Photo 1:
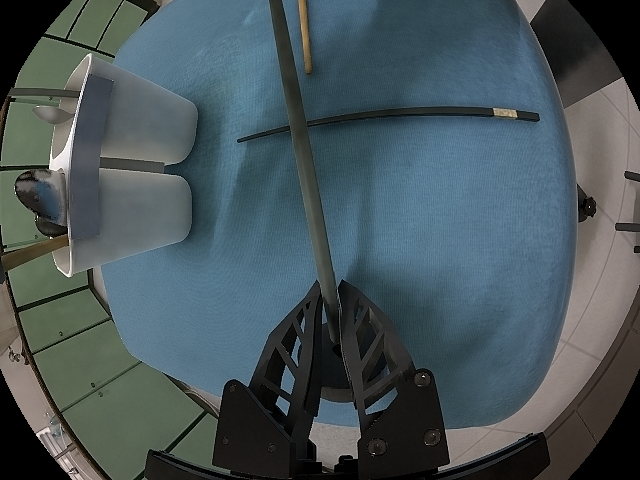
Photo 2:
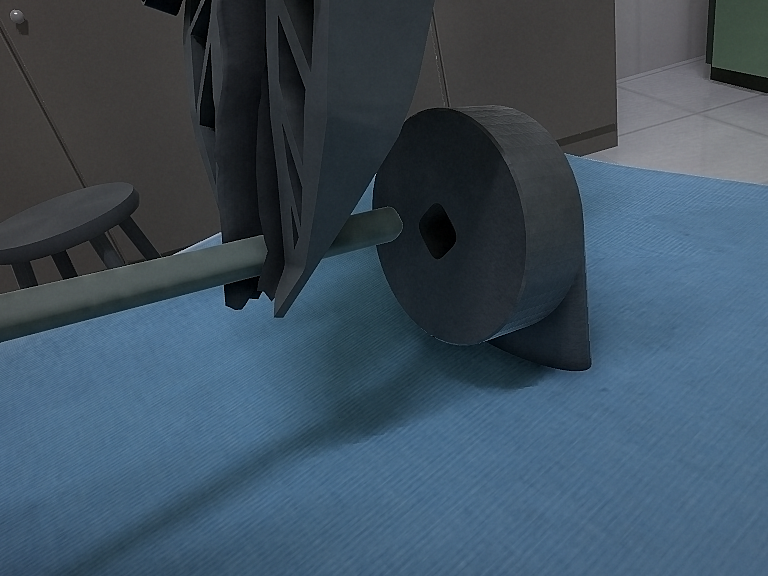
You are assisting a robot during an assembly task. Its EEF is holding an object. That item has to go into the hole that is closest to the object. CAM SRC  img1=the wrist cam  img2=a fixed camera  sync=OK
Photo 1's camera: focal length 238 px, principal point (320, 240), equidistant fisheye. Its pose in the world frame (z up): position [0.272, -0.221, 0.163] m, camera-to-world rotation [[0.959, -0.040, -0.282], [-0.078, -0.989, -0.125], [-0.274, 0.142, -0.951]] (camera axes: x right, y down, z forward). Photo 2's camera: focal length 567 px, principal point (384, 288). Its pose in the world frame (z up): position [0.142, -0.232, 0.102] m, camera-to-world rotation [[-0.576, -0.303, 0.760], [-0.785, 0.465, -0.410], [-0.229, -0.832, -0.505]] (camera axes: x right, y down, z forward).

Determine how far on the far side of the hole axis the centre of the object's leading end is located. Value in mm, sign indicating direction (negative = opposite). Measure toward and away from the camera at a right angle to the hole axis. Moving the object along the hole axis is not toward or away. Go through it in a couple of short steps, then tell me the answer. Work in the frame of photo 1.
Photo 1: leading end at (338, 340), hole at (343, 349)
Photo 2: leading end at (394, 222), hole at (436, 231)
Let g be the gap along the axis, d the offset away from photo 1's camera, and s the offset to the right in photo 1
s ≈ -2.2 mm
In photo 1 it looks 5.7 mm out along the axis: 0.64 g + 0.77 d + 0.01 s = 5.7
In photo 2 it looks -3.8 mm across the axis (down is positive): 1.0 d - 0.06 s = -3.8
Solving: g = 13.7 mm, d = -3.9 mm
Final answer: -3.9
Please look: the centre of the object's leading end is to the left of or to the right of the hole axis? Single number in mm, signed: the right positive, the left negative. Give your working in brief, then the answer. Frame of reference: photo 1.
Leading end at (338, 340), hole at (343, 349)
Gap along the axis ≈ 13.6 mm
Pushed straight in, it lands at (340, 354)
Its miss has a component of 3.6 px to the left
Scale that way ≈ 1.64 px/mm
Offset = 3.6 / 1.64 = 2.2 mm
Final answer: -2.2
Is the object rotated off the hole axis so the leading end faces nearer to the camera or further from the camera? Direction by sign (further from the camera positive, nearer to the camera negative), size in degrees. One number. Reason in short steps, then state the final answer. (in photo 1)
If it were straight, the object would be seen about 42° from end-on
It's seen about 45° from end-on
Its back end leans 45 - 42 = 3° further from the camera, so its leading end points nearer to the camera
Final answer: -3
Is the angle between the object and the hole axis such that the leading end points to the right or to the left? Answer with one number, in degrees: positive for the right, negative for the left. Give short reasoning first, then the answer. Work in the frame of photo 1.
Leading end at (338, 340)
50 mm back along its center line: (323, 263)
If it were straight, that would be at (325, 266)
The difference has a component of 1.4 px to the left
At about 2.19 px/mm, that's 1.4 / 2.19 = 0.6 mm
Its back end leans asin(0.6 / 50) = 1° that way, so its leading end points to the right
Final answer: +1
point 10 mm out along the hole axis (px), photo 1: (341, 338)
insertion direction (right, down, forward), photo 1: [0.15, 0.91, 0.40]
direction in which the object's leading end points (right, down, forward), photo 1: [0.17, 0.92, 0.35]
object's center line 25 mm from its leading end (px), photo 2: (298, 246)
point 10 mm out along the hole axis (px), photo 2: (404, 237)
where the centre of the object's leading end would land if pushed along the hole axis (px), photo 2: (440, 214)
